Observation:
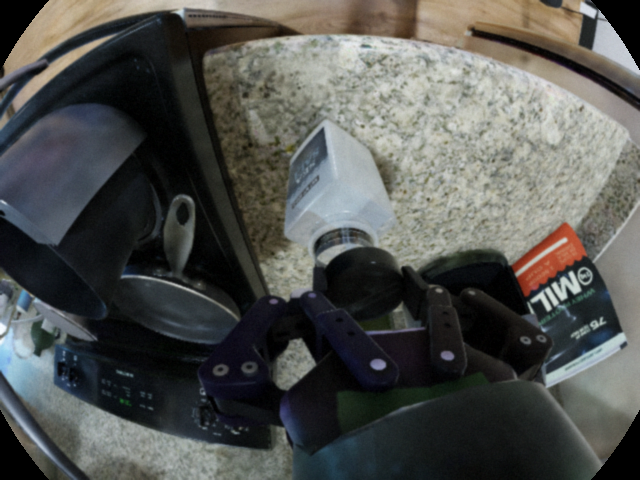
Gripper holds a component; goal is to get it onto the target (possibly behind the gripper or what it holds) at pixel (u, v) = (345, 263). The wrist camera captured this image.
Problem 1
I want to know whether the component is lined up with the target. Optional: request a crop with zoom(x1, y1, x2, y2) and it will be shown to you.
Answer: zoom(290, 180, 440, 330)
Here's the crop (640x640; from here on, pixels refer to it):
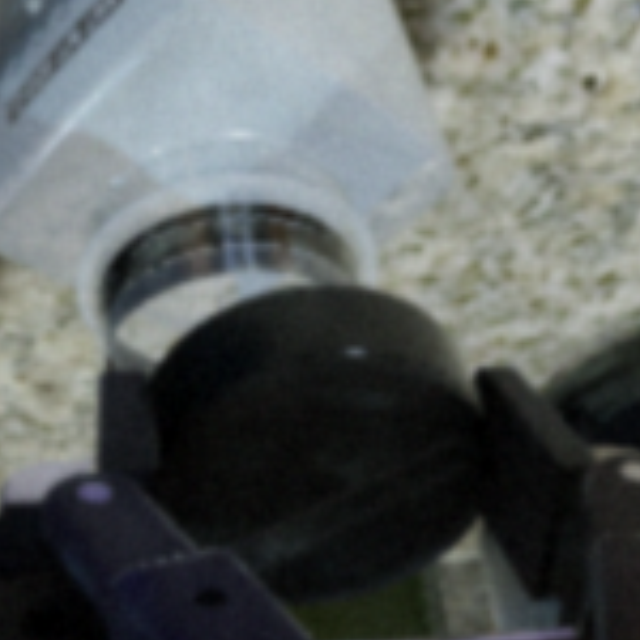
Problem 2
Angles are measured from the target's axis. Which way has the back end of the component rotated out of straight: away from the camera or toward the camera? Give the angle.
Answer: Toward the camera, 13°
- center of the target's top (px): (237, 357)
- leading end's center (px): (306, 414)
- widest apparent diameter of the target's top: 280 px
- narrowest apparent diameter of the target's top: 163 px
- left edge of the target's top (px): (100, 377)
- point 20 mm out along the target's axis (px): (250, 455)
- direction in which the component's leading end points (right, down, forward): [-0.01, -0.58, 0.82]
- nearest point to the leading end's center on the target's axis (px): (247, 432)
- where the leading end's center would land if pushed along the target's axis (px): (293, 339)
